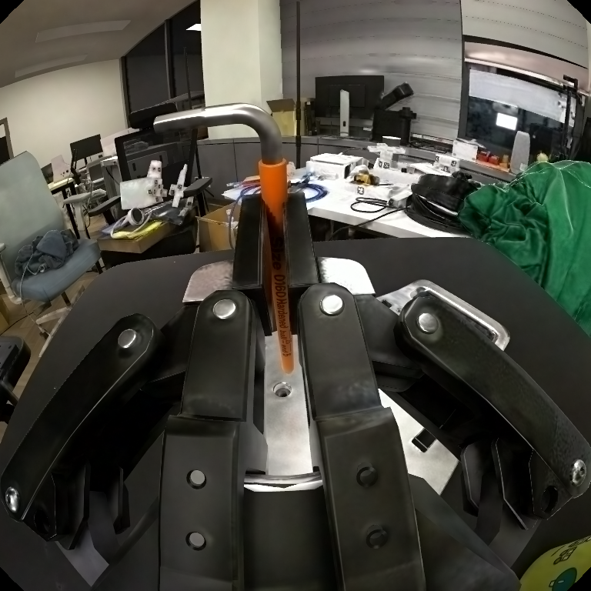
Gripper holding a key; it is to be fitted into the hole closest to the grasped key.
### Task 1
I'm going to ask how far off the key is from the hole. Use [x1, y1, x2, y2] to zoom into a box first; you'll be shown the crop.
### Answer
[240, 330, 340, 430]
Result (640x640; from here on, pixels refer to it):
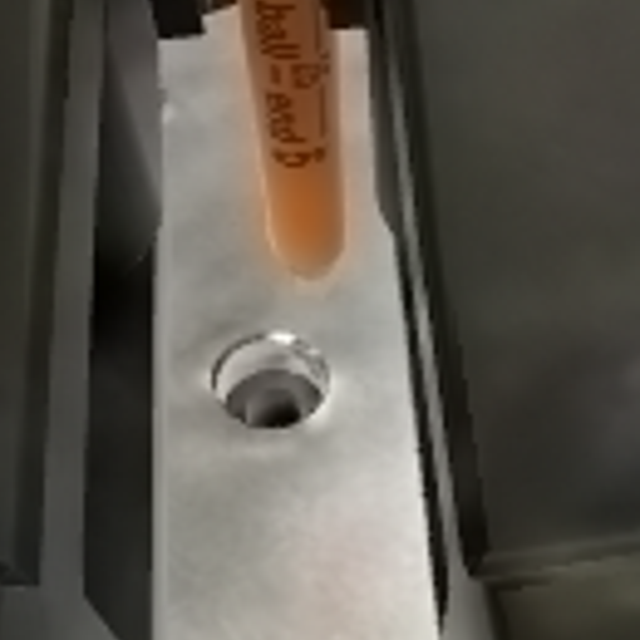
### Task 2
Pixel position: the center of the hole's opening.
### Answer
(270, 380)
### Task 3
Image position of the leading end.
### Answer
(312, 280)
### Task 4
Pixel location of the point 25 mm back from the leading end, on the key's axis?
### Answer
(302, 175)
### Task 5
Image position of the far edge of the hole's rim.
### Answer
(266, 336)
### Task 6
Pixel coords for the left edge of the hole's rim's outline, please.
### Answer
(215, 384)
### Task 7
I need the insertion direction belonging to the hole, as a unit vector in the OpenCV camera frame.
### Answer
[0.03, 0.80, 0.60]
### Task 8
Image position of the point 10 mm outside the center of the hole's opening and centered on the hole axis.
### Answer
(264, 328)
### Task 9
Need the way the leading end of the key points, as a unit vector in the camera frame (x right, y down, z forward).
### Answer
[0.02, 0.63, 0.78]
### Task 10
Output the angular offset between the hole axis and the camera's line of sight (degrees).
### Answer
34.1
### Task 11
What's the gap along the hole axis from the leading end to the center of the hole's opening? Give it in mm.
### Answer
16 mm
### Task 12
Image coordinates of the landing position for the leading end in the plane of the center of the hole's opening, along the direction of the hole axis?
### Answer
(318, 364)
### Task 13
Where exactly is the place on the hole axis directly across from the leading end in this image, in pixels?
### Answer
(260, 296)
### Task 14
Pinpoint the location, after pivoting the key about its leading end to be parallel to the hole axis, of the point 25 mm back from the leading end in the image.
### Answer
(300, 119)
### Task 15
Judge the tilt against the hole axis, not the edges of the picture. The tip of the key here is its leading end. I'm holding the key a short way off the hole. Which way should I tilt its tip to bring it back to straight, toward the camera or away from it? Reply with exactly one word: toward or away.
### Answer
toward
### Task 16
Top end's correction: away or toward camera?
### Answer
away
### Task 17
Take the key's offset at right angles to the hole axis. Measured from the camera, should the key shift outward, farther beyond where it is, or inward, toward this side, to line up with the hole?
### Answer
Inward
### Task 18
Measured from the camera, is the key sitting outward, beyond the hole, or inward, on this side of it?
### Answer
Outward
